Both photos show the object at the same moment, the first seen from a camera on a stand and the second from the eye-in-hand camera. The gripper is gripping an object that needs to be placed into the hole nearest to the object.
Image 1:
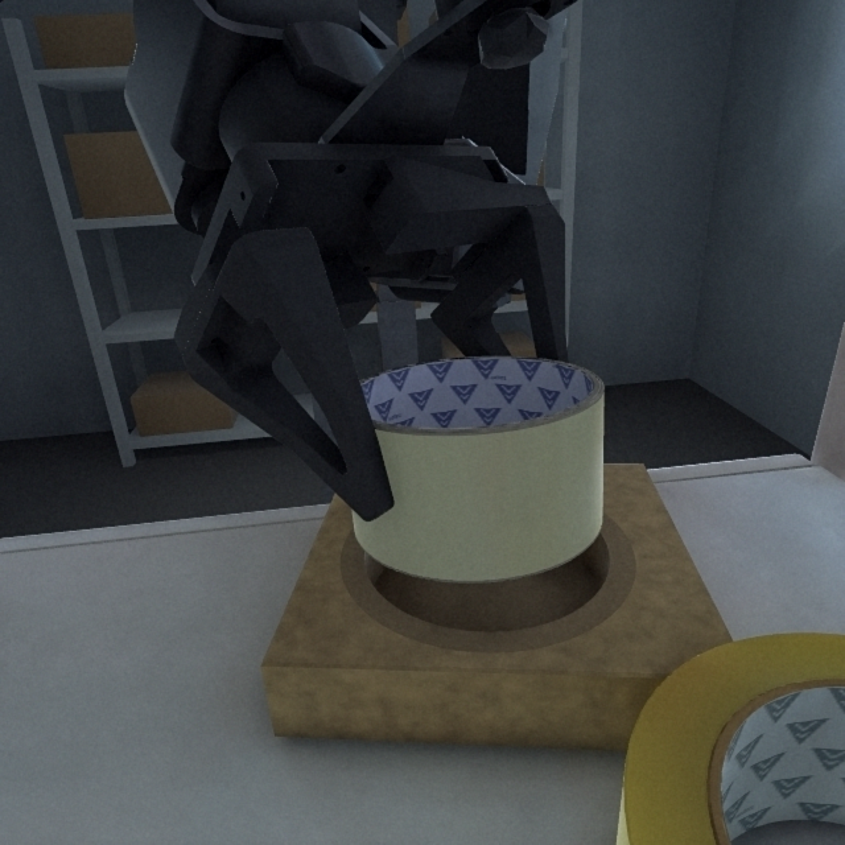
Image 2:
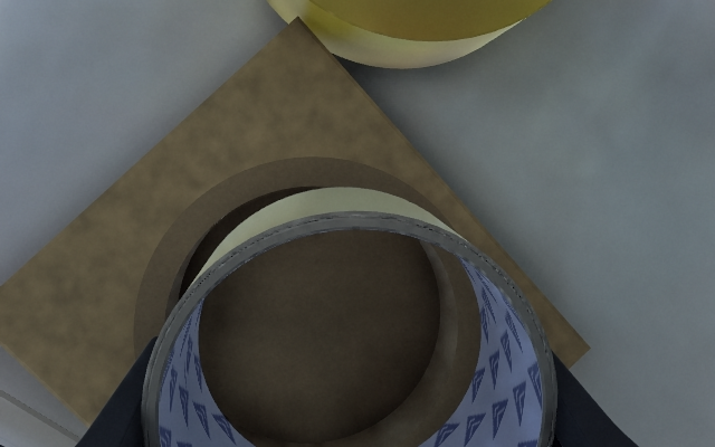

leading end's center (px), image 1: (476, 514)
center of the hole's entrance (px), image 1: (484, 546)
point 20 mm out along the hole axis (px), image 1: (483, 498)
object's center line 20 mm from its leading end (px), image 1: (472, 460)
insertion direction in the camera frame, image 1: [0.05, 0.92, 0.40]
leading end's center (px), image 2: (342, 339)
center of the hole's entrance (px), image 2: (314, 333)
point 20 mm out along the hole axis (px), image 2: (317, 352)
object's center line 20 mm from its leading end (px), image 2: (347, 369)
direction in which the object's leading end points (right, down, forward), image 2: [-0.08, -0.16, 0.98]
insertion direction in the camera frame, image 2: [-0.11, -0.08, 0.99]
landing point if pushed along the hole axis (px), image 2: (337, 324)
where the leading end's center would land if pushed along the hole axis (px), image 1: (476, 557)

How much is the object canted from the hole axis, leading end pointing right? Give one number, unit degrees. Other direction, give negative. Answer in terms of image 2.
+2

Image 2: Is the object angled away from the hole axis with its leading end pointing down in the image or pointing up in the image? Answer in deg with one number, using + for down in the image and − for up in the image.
-5

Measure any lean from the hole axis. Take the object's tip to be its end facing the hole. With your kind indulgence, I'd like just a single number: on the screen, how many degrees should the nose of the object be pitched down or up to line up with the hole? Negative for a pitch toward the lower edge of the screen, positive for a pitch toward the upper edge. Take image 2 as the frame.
-5°

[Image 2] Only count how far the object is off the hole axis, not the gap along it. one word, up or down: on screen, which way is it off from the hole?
up

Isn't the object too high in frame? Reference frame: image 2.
Yes

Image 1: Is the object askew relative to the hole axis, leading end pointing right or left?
right

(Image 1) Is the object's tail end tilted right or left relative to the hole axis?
left
